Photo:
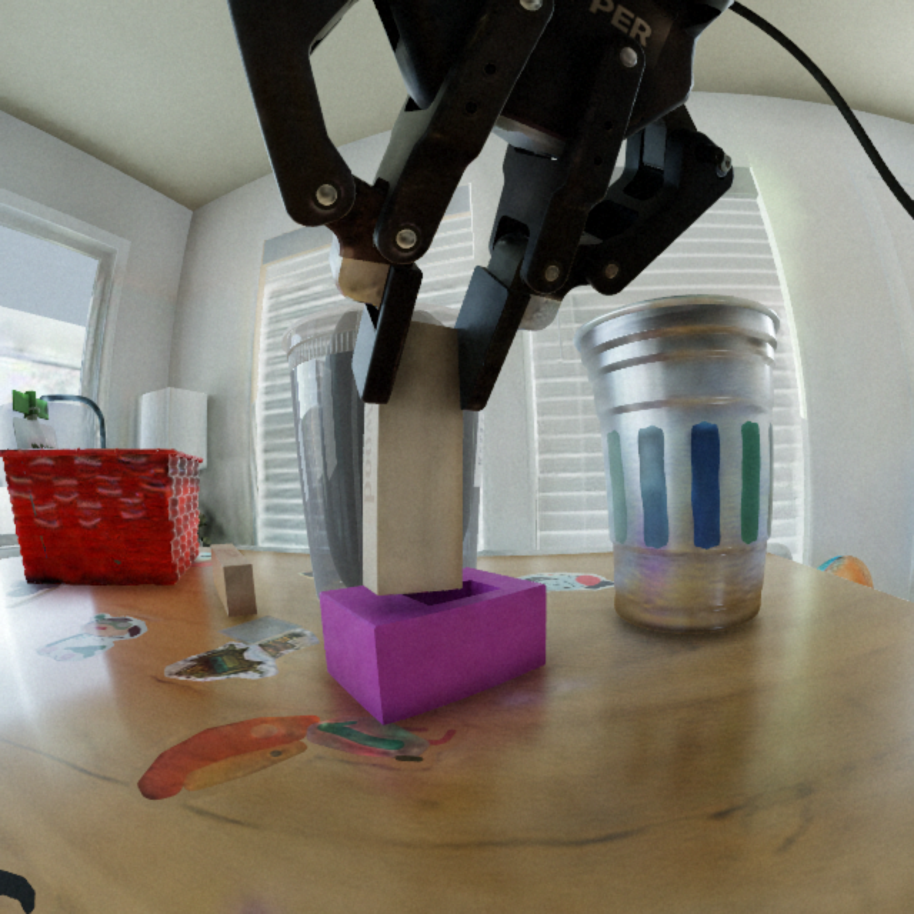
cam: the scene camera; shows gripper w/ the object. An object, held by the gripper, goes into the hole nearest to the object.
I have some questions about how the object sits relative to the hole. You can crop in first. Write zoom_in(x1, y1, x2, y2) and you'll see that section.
zoom_in(200, 190, 710, 700)
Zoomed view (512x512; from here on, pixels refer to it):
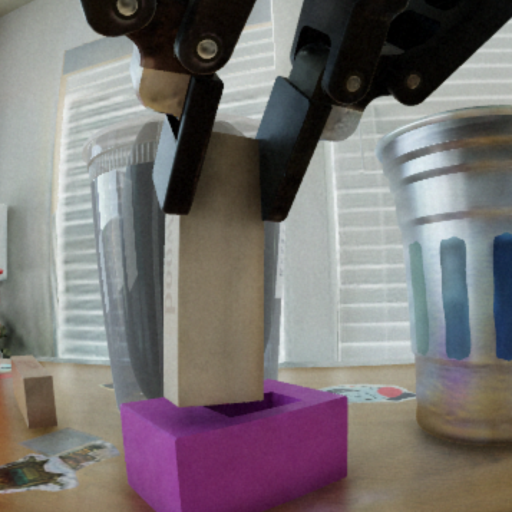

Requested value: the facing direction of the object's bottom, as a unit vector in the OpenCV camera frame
[0.00, 1.00, -0.09]

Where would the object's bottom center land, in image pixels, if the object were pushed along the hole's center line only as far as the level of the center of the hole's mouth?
[213, 415]

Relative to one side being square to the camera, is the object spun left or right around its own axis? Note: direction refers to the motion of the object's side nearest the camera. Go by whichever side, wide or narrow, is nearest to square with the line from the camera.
Right

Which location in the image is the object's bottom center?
[213, 399]

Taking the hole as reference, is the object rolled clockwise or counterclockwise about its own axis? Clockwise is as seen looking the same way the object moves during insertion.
Clockwise

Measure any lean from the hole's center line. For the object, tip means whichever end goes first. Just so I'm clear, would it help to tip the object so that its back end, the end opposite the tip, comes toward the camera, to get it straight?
Yes

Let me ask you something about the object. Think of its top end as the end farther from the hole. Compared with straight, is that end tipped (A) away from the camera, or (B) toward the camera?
A

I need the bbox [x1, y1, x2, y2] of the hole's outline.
[201, 391, 303, 417]

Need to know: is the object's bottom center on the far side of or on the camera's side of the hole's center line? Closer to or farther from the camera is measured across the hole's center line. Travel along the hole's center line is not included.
Camera's side

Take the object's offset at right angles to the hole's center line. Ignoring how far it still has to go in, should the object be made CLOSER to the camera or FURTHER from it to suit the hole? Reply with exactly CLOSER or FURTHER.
FURTHER

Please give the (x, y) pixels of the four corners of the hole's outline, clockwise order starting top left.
[201, 405], [271, 391], [303, 400], [230, 417]

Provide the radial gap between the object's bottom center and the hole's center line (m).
0.016 m
